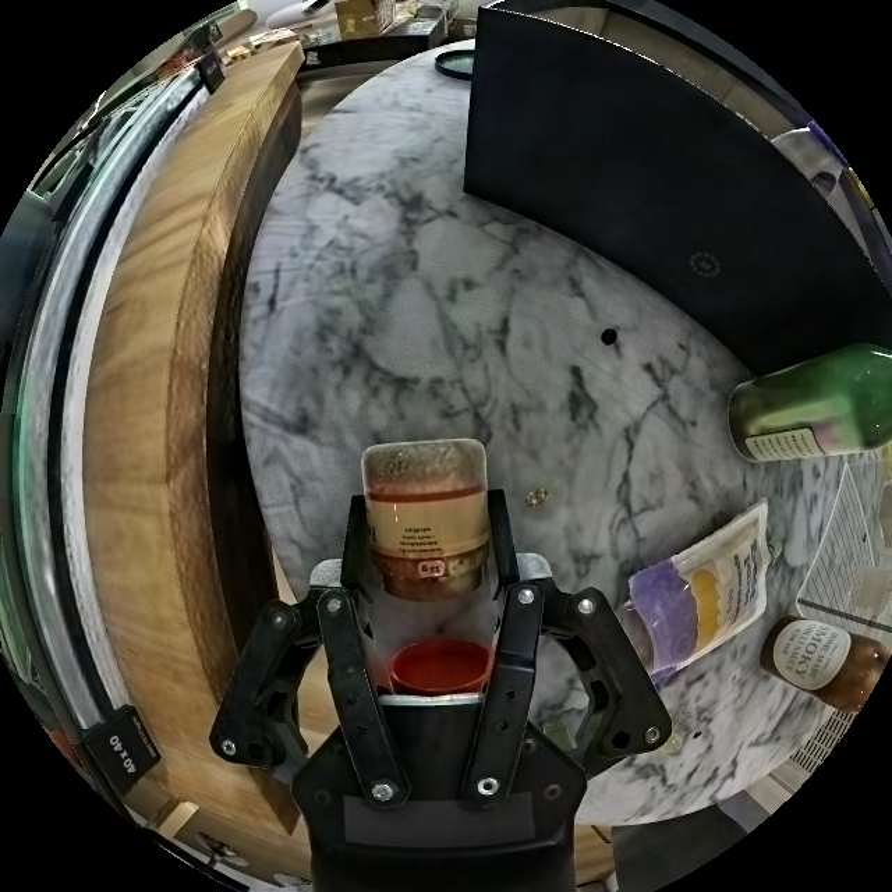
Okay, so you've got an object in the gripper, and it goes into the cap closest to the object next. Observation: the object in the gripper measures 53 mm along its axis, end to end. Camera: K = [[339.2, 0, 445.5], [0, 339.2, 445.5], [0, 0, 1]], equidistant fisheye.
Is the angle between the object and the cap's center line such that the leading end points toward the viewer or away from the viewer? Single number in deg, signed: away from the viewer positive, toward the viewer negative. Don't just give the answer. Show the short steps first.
If it were straight, the object would be seen about 73° from end-on
It's seen about 66° from end-on
Its rear end leans 73 - 66 = 7° toward the viewer, so its leading end points away from the viewer
=> 7
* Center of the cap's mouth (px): (441, 661)
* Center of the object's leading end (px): (432, 578)
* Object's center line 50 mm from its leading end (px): (423, 450)
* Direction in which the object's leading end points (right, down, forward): [0.06, 1.00, 0.03]
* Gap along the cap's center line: 36.3 mm
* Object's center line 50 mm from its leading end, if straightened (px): (423, 450)
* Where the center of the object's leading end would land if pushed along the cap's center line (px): (439, 657)
